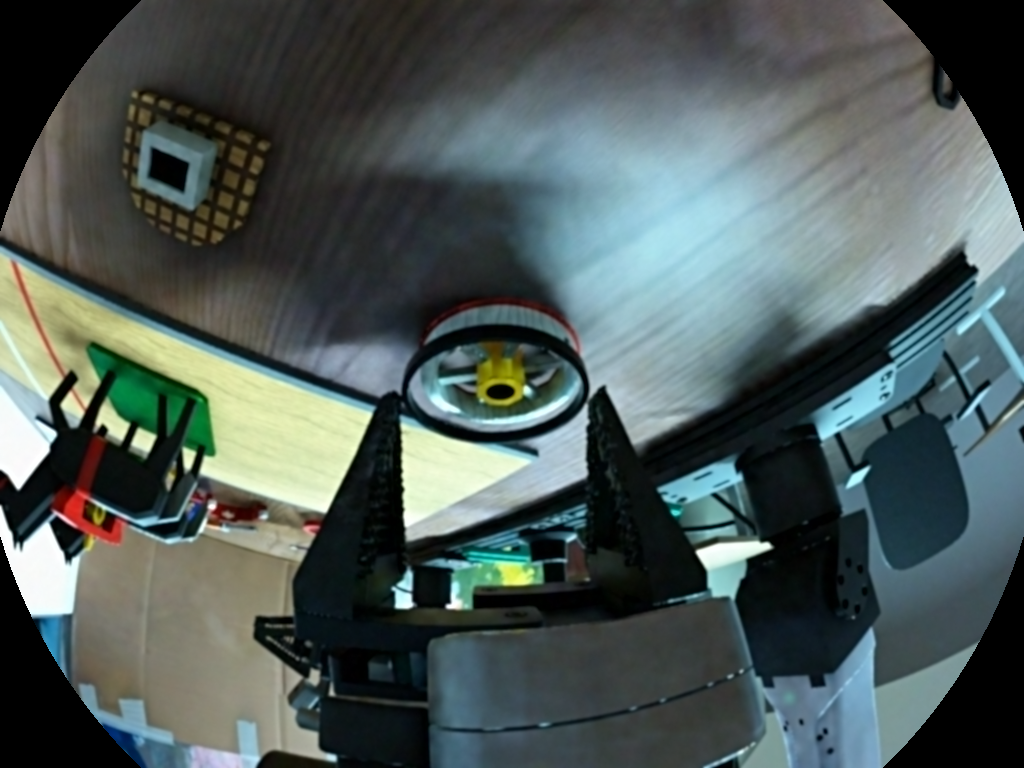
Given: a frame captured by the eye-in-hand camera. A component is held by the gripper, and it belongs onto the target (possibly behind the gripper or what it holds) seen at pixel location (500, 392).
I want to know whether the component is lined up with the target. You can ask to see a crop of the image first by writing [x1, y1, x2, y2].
[360, 230, 640, 510]
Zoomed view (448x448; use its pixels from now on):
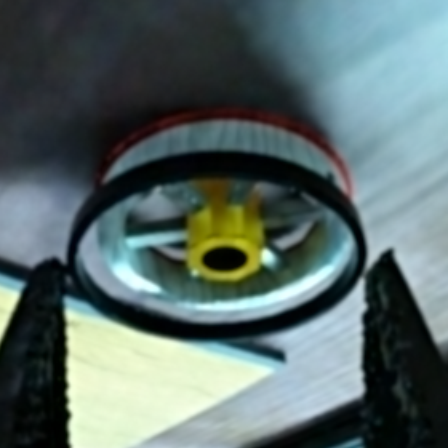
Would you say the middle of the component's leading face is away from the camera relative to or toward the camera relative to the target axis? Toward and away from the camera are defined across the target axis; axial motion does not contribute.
toward
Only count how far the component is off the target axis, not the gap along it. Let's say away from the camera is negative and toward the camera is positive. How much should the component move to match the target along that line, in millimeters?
-4.3 mm
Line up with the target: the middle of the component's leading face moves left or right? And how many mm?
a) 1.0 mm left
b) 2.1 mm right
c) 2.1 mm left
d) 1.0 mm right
b
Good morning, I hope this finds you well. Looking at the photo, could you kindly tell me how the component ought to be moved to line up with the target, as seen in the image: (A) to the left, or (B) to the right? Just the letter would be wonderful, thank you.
B
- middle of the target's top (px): (225, 259)
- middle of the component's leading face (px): (216, 255)
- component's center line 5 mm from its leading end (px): (217, 272)
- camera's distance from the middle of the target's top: 14.8 cm
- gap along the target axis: 1.6 mm
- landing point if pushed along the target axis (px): (216, 249)
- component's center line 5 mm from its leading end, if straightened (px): (217, 272)
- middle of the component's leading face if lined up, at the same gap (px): (225, 264)
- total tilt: 1°
